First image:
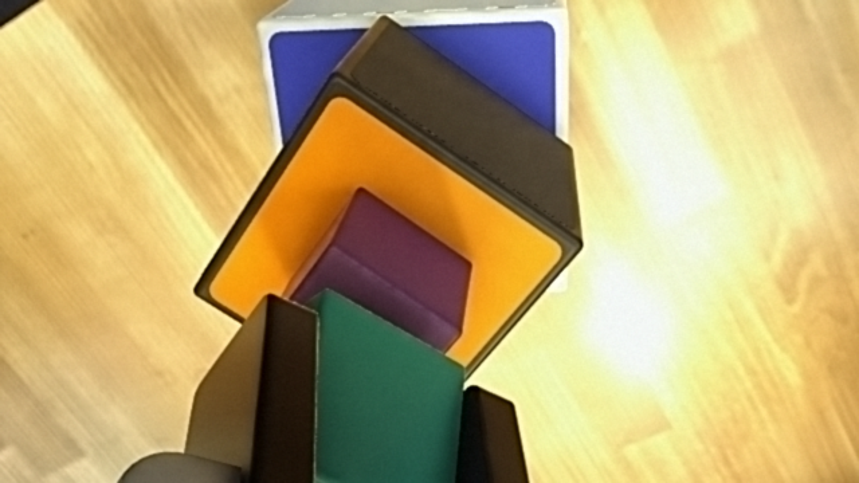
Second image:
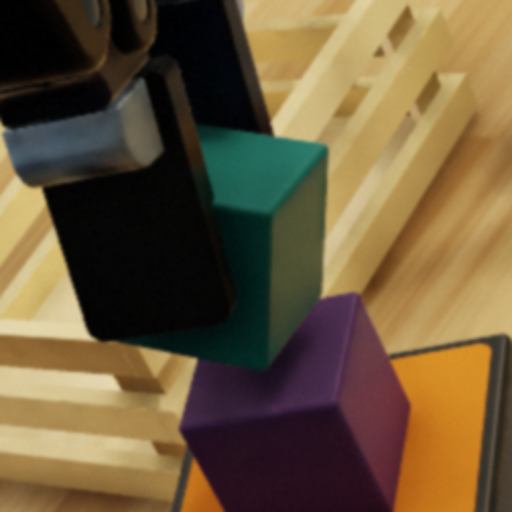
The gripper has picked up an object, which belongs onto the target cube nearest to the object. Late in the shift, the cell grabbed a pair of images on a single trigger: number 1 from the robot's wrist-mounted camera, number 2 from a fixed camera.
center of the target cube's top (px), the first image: (353, 344)
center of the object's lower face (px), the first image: (346, 358)
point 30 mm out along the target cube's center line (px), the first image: (308, 470)
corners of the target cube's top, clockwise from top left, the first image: (329, 242), (465, 334), (375, 436), (246, 354)
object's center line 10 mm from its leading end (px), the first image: (334, 420)
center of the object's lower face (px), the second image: (214, 319)
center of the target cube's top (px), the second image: (267, 358)
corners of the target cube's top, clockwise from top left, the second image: (205, 316), (359, 287), (336, 404), (174, 430)
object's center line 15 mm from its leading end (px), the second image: (215, 227)
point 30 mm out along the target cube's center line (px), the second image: (191, 207)
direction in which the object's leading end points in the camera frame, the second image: [0.06, 0.86, 0.50]
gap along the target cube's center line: 10.5 mm
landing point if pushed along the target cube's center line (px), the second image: (240, 369)
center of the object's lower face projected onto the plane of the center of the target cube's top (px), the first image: (360, 321)
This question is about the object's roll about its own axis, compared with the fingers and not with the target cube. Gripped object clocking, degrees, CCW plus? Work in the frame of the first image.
-7°
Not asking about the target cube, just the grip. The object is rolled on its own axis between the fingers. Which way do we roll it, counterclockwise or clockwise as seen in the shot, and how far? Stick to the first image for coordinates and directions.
Counterclockwise, 7°
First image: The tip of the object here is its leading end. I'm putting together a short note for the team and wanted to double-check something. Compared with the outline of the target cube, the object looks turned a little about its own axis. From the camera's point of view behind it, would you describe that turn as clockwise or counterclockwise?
Clockwise
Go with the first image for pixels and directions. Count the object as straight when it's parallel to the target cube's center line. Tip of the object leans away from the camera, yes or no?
No
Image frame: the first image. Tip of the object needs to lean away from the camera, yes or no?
Yes
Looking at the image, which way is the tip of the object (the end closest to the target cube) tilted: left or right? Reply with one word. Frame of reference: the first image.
left
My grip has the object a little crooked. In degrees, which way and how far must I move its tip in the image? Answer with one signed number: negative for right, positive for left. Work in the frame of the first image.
-8°
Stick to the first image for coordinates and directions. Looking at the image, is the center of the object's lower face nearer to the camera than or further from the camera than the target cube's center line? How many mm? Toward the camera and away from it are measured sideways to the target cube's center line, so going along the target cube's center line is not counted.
4.4 mm nearer
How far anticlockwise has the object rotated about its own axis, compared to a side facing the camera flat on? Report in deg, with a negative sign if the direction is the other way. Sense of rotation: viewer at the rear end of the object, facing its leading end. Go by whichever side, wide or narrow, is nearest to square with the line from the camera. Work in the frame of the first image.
-31
